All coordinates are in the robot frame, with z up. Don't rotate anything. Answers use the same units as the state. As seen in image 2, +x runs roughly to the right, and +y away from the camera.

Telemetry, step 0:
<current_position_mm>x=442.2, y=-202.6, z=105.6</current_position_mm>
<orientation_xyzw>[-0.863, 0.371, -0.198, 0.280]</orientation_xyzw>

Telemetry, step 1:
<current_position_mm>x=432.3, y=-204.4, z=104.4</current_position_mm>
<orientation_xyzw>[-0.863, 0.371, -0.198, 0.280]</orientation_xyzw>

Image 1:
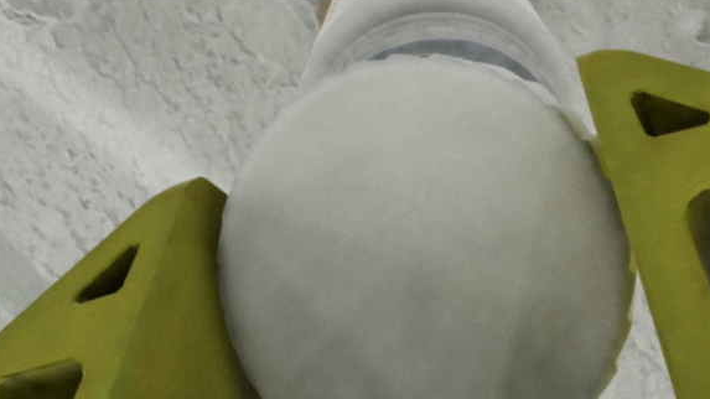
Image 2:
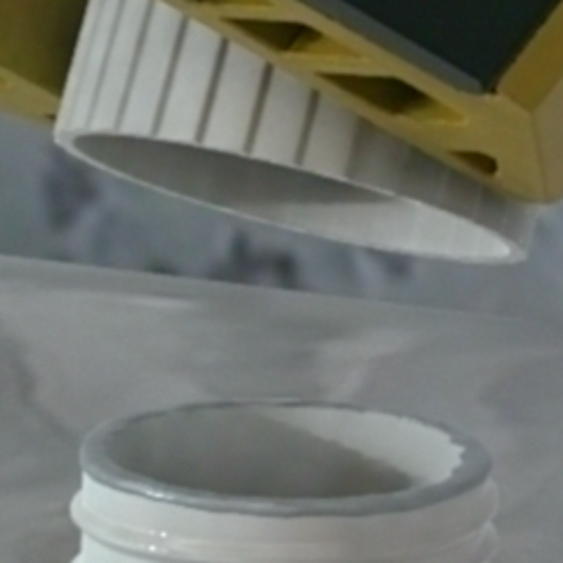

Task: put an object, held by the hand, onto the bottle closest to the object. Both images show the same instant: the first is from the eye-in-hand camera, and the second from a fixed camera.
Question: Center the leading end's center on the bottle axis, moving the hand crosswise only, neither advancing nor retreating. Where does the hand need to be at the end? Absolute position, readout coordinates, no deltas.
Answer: x=432.5, y=-204.4, z=104.4

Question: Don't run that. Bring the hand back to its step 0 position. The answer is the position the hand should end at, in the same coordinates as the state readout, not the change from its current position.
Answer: x=442.2, y=-202.6, z=105.6

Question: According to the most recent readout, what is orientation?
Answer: [-0.863, 0.371, -0.198, 0.280]
